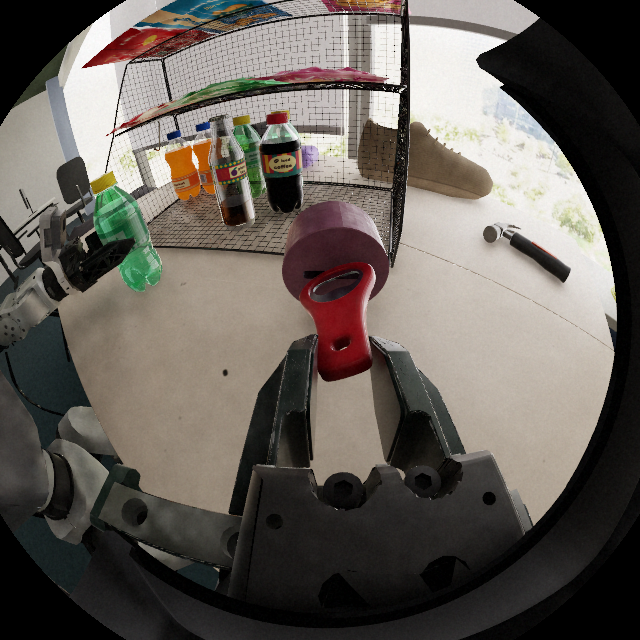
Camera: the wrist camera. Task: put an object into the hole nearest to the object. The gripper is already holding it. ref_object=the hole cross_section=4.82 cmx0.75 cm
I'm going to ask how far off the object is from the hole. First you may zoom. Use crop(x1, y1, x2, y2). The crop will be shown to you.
crop(180, 190, 480, 490)
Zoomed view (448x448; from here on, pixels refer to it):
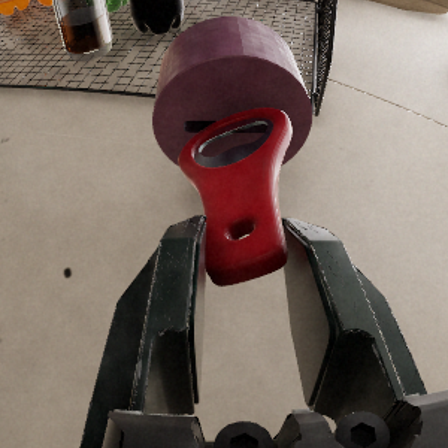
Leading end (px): (231, 119)
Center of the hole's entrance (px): (233, 126)
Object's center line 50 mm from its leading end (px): (237, 173)
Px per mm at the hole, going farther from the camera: 1.6
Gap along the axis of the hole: 8 mm
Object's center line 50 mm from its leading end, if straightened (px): (239, 205)
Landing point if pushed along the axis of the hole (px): (230, 109)
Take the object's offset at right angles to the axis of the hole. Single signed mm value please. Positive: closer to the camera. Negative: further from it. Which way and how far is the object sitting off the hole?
11
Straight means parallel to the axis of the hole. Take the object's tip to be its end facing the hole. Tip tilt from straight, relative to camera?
17° away from the camera.
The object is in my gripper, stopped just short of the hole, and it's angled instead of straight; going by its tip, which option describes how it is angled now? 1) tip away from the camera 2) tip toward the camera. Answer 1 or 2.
1
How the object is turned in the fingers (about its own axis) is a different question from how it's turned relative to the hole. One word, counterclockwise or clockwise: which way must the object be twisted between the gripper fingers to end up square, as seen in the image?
clockwise
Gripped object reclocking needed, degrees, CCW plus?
-22°
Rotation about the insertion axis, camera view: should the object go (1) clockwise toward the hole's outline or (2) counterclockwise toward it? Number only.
1
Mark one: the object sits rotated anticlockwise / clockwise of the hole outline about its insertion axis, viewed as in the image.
anticlockwise
